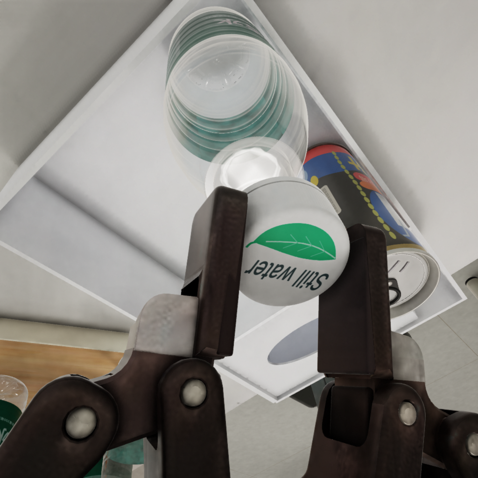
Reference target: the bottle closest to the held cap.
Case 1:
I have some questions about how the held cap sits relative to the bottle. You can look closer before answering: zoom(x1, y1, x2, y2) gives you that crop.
zoom(180, 140, 350, 310)
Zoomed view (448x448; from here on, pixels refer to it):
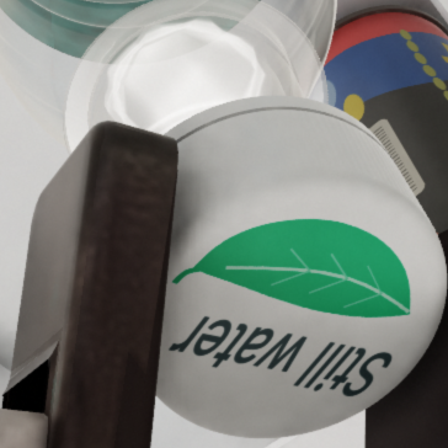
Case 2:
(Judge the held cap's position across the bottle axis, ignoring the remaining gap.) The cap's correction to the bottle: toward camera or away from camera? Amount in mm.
Toward camera, 4 mm.
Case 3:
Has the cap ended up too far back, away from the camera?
Yes
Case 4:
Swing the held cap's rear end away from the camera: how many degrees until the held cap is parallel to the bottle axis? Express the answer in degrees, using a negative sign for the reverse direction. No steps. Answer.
4
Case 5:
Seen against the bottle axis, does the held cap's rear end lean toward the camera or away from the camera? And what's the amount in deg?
Toward, 4°
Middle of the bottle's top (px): (220, 198)
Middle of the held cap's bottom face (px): (254, 233)
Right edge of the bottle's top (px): (335, 161)
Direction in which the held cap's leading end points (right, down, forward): [-0.15, -0.54, 0.83]
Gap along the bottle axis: 3 mm
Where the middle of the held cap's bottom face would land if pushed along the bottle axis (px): (250, 220)
